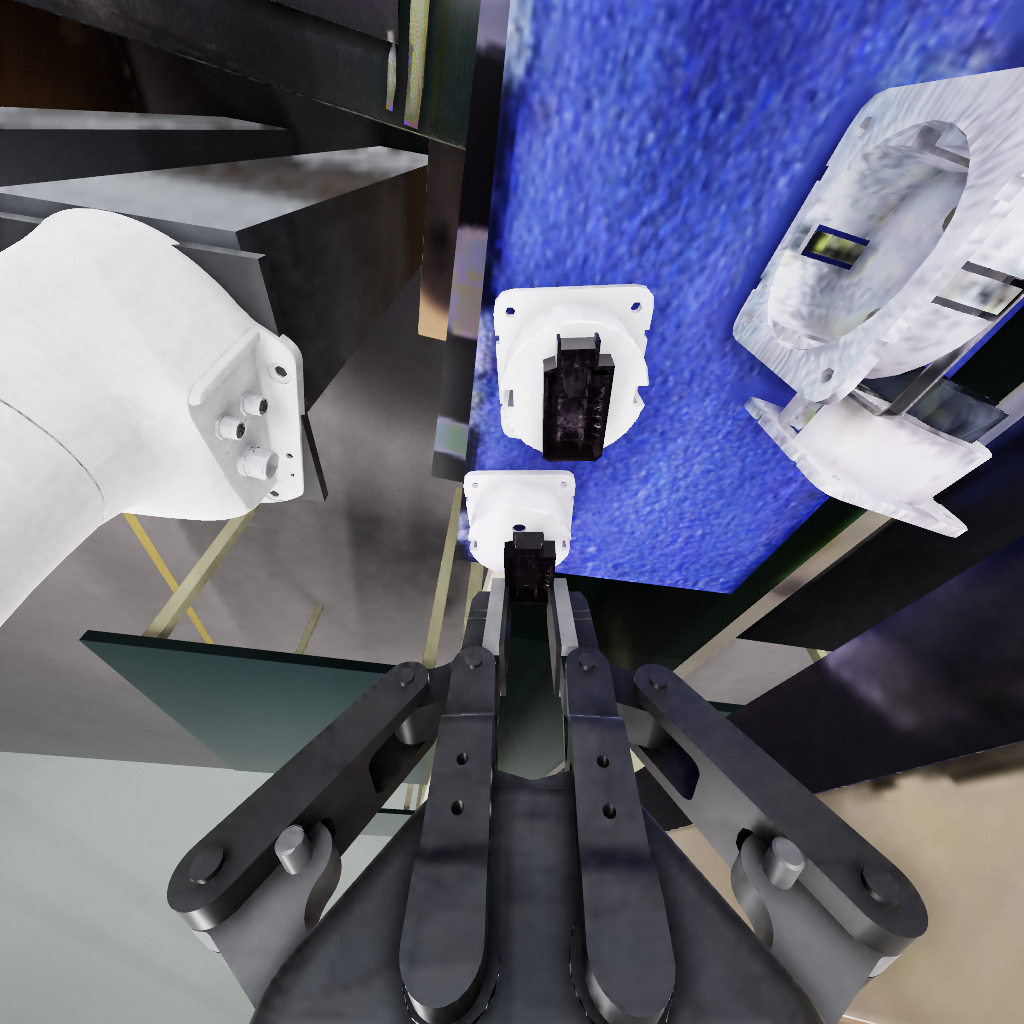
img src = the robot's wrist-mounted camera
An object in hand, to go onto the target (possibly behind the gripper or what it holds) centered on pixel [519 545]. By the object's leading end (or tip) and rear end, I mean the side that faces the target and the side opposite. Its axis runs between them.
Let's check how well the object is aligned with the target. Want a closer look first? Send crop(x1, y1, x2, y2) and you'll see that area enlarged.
crop(410, 390, 670, 650)
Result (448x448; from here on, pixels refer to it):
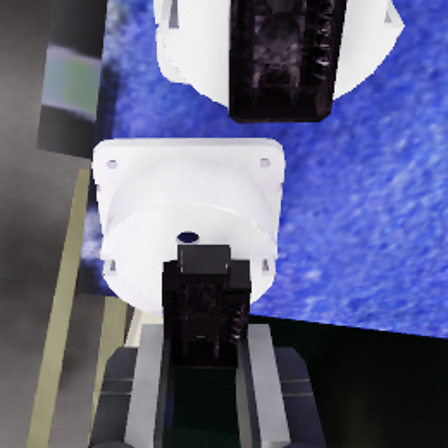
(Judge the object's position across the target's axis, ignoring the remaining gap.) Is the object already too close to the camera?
Yes
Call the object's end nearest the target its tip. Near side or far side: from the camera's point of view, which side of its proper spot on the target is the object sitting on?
Near side
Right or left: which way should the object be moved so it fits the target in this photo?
left
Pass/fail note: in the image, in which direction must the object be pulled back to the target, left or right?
Left
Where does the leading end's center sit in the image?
(205, 296)
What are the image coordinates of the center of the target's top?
(188, 267)
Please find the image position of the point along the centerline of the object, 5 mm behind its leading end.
(205, 315)
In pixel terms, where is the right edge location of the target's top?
(278, 268)
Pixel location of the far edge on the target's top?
(189, 321)
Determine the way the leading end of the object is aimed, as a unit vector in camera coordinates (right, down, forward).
[0.03, -0.71, 0.71]
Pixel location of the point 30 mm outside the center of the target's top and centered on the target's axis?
(187, 381)
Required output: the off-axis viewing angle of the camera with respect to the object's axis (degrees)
52 deg
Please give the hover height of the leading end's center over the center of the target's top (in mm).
12.2 mm
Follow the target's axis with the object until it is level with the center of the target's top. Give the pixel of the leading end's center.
(205, 254)
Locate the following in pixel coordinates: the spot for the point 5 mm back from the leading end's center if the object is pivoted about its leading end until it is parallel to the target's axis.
(205, 315)
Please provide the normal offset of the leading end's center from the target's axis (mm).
6.1 mm
